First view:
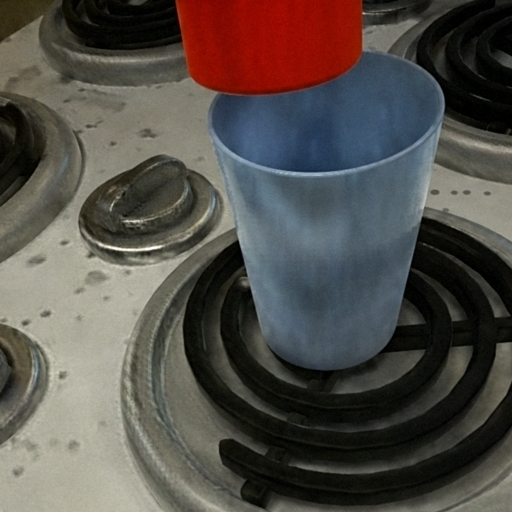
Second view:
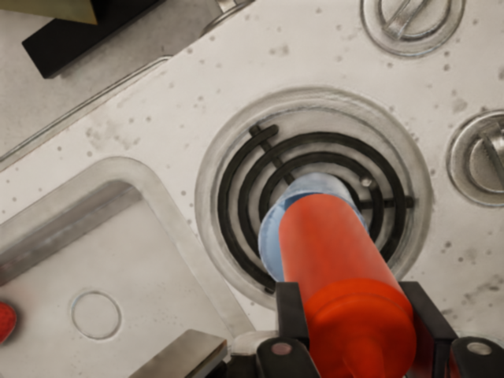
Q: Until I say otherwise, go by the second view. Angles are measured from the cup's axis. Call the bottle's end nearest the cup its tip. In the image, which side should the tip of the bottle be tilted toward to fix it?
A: Right
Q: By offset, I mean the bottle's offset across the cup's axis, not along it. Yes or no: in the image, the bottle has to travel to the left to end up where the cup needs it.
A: Yes
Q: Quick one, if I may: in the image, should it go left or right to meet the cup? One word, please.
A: left
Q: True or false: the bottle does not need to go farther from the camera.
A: False
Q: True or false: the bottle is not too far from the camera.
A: True
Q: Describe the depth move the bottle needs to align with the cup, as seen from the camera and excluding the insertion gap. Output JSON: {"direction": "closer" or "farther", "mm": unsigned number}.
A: {"direction": "farther", "mm": 9.0}
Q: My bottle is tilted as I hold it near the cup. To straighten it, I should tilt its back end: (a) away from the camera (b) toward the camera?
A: b
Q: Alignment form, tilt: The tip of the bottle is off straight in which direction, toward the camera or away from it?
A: The tip is off straight by 4° toward the camera.
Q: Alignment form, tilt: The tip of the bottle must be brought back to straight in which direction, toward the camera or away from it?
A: The tip must be brought back 4° away from the camera.
